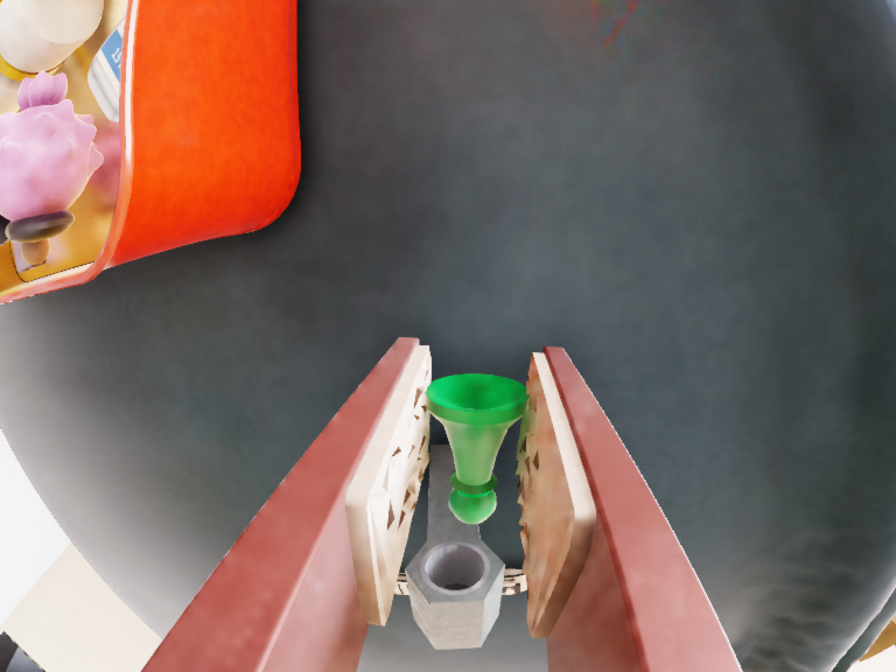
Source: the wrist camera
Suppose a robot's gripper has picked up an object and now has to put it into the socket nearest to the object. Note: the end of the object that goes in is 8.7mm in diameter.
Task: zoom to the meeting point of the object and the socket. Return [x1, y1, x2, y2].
[300, 332, 640, 672]
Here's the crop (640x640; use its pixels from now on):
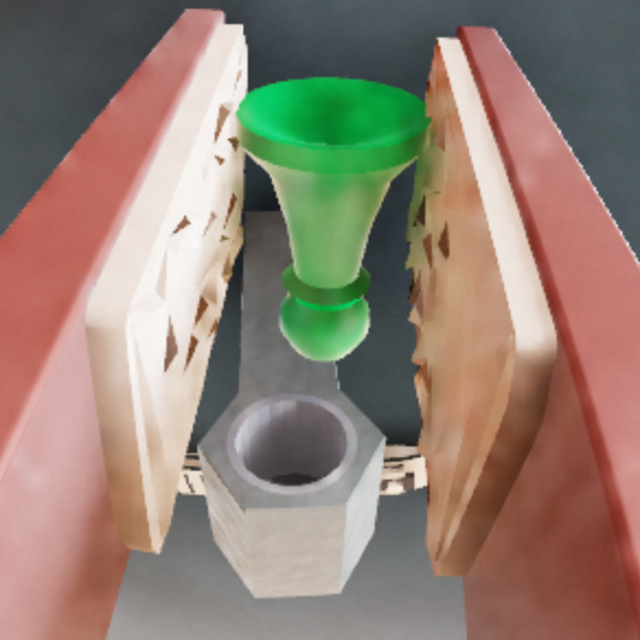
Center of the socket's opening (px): (291, 441)
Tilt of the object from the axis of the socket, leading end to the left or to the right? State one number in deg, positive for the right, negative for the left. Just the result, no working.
-2
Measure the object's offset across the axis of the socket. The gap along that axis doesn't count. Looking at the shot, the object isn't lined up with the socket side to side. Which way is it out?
Right
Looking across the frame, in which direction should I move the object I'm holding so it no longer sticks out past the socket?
To the left.
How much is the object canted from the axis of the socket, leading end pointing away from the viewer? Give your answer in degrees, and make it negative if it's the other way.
-7
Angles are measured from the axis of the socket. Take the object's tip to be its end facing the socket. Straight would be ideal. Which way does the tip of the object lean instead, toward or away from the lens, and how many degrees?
Toward the lens, 7°
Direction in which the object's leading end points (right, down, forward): [-0.01, 0.97, 0.23]
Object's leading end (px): (322, 349)
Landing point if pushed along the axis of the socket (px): (321, 421)
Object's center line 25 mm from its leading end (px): (333, 123)
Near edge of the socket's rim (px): (290, 486)
